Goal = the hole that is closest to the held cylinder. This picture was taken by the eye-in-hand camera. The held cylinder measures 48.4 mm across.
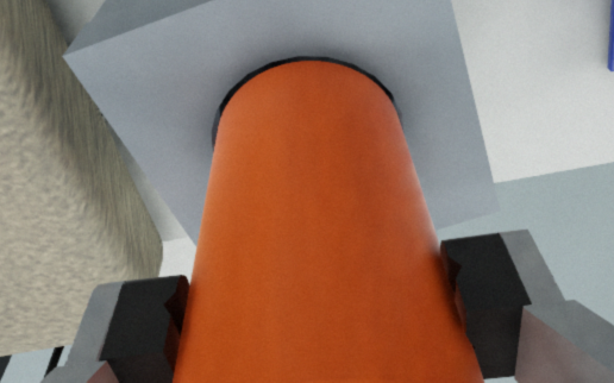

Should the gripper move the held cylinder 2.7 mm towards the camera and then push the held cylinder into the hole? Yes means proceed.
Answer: No. That move goes the wrong way. Move the held cylinder 2.7 mm away from the camera. Then push it straight in.
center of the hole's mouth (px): (309, 143)
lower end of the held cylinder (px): (310, 142)
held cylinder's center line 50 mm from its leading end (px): (320, 285)
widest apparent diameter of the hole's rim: 193 px
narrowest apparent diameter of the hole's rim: 158 px
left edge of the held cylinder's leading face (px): (218, 148)
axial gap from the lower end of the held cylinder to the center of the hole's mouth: 3.6 mm
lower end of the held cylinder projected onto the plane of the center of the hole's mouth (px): (309, 135)
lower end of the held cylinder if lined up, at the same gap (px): (309, 151)
